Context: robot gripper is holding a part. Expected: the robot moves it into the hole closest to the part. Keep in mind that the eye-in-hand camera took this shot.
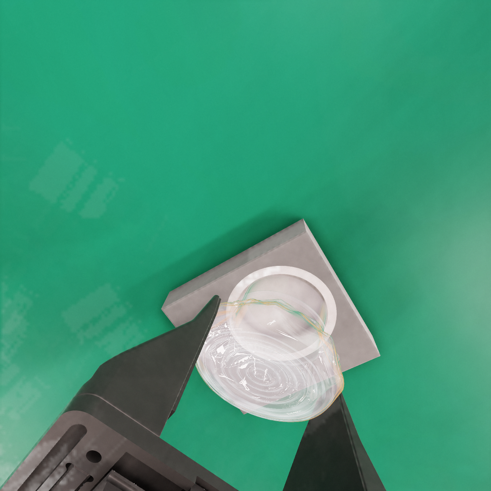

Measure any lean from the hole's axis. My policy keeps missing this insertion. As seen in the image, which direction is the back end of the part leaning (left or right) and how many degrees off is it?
Left, 16 degrees

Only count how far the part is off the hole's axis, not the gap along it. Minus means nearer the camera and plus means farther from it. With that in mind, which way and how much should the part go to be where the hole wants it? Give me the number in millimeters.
+10.4 mm

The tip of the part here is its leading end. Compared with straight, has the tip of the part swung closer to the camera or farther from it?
closer

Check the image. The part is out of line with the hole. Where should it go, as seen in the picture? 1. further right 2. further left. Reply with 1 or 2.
2
